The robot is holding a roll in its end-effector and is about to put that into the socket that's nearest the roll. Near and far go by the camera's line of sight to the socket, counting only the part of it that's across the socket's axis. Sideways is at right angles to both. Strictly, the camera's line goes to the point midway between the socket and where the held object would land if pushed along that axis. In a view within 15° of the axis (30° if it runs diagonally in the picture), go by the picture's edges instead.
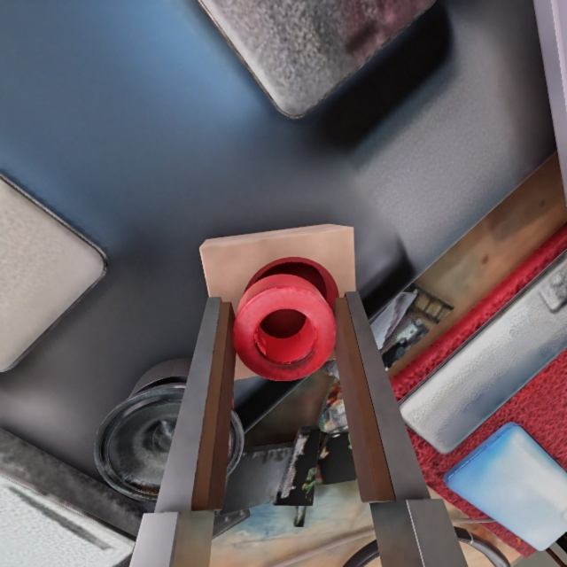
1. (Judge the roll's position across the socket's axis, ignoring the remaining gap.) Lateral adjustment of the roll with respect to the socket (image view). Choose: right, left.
Right

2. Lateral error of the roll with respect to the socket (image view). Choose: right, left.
Left

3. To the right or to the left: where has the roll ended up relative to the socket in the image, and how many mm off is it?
To the left, 4.9 mm

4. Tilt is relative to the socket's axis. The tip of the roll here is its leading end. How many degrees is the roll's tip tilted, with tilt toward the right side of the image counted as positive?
6°

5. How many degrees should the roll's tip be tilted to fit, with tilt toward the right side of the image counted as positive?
-6°
